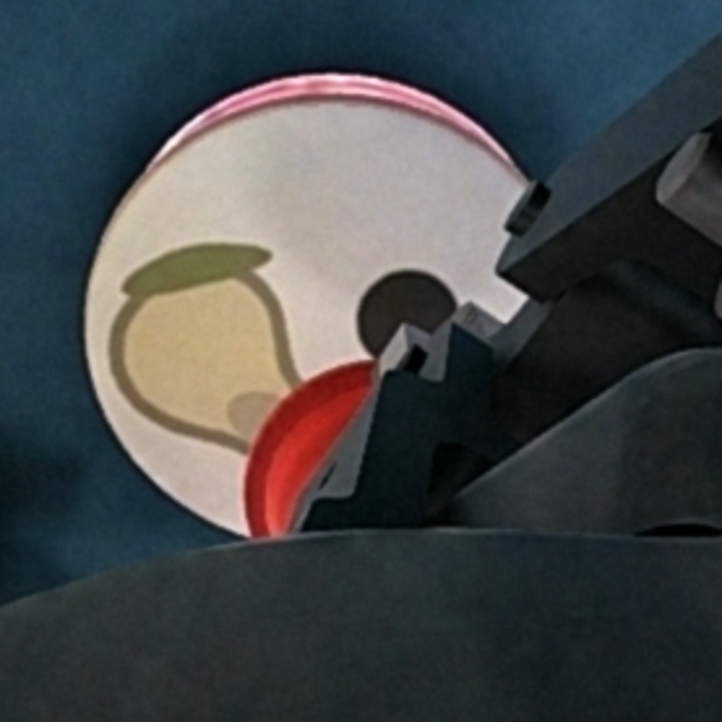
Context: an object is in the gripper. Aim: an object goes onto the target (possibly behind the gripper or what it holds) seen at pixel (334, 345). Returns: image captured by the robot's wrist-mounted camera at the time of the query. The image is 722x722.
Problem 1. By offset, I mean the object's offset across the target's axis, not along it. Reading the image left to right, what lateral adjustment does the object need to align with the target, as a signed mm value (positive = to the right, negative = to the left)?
-4.8 mm

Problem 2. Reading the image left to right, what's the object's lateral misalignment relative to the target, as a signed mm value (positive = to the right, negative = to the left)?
+4.8 mm

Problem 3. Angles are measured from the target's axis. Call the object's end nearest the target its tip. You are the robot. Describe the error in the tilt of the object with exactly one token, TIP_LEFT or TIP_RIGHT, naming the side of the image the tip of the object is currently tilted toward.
TIP_LEFT

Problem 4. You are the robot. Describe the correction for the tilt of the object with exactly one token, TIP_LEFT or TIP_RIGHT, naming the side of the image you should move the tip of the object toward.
TIP_RIGHT

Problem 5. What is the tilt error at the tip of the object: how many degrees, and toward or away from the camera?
9.3° away from the camera

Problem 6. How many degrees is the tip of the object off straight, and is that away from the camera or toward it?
9.3°, away from the camera

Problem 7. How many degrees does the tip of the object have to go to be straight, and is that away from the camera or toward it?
9.3°, toward the camera

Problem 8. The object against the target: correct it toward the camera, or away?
toward the camera

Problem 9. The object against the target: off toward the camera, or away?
away
